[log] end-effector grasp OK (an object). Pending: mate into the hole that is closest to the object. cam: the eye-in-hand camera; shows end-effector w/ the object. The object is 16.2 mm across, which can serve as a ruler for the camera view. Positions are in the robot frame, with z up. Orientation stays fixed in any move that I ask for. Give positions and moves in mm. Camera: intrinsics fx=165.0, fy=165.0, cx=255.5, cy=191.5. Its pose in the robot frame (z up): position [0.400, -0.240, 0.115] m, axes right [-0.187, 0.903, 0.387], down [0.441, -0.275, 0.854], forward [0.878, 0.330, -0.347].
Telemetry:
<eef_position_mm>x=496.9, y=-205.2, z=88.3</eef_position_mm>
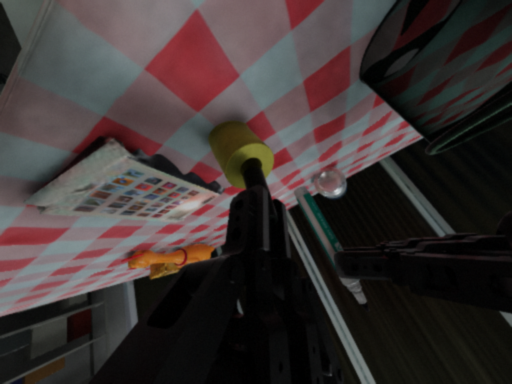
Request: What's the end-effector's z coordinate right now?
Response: 88.3
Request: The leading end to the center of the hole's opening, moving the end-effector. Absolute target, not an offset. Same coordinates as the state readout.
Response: x=498.7, y=-203.5, z=81.3
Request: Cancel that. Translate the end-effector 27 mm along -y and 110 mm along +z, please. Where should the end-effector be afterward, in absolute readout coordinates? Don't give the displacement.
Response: x=496.9, y=-232.2, z=198.3
